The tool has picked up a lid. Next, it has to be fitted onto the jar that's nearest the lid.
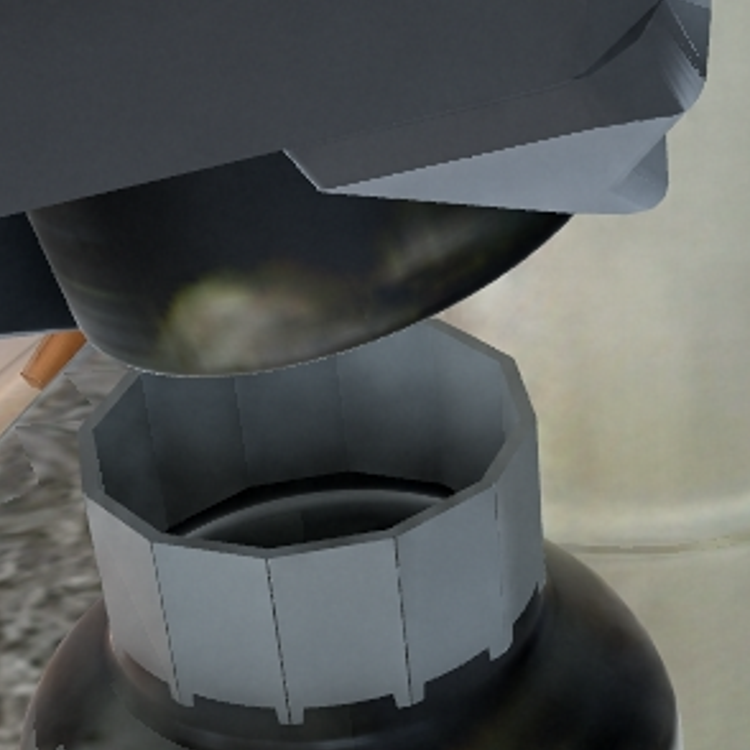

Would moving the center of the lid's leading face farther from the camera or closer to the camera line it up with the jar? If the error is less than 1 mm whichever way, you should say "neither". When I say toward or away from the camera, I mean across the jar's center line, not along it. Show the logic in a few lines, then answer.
Bottom at (341, 218), jar at (301, 425)
Gap along the axis ≈ 20.0 mm
Pushed straight on, it lands at (364, 431)
Its miss has a component of 14.2 px closer to the camera
Scale that way ≈ 5.98 px/mm
Offset = 14.2 / 5.98 = 2.4 mm
Final answer: farther

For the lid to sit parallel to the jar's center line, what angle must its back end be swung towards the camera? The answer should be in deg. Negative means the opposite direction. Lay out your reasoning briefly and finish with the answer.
If it were straight, the lid would be seen about 64° from end-on
It's seen about 66° from end-on
Its back end leans 66 - 64 = 2° farther from the camera, so its bottom points closer to the camera
Final answer: 2

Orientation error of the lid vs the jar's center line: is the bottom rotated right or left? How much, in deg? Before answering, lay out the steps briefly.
Bottom at (341, 218)
10 mm back along its center line: (301, 106)
If it were straight, that would be at (329, 100)
The difference has a component of 28.5 px left
At about 12.7 px/mm, that's 28.5 / 12.7 = 2.2 mm
Its back end leans asin(2.2 / 10) = 13° that way, so its bottom points right
Final answer: 13 deg right

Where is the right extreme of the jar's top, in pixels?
(533, 394)

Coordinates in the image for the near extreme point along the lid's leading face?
(359, 355)

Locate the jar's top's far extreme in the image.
(290, 312)

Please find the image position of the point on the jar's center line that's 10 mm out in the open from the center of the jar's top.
(288, 323)
